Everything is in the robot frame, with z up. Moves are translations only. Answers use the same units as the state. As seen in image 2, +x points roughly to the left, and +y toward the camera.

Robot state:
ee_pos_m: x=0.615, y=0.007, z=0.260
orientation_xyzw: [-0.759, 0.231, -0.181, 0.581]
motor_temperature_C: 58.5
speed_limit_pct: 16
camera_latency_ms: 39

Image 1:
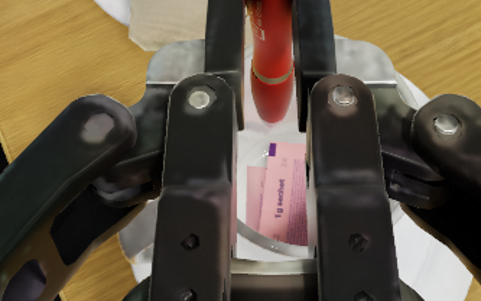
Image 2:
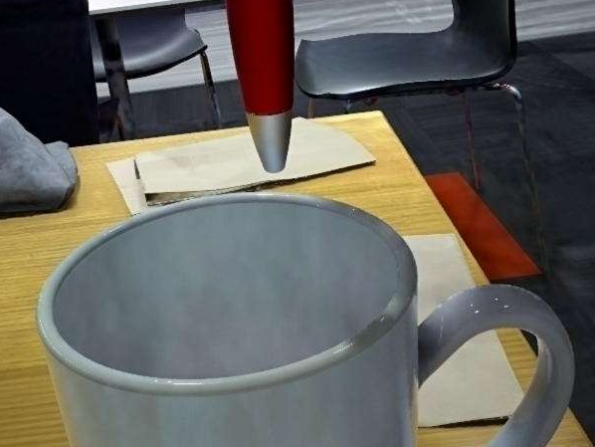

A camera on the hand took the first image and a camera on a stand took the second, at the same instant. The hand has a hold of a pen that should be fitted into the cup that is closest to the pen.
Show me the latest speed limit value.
16%
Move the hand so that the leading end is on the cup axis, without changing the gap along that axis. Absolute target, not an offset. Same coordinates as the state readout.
x=0.629, y=0.002, z=0.260
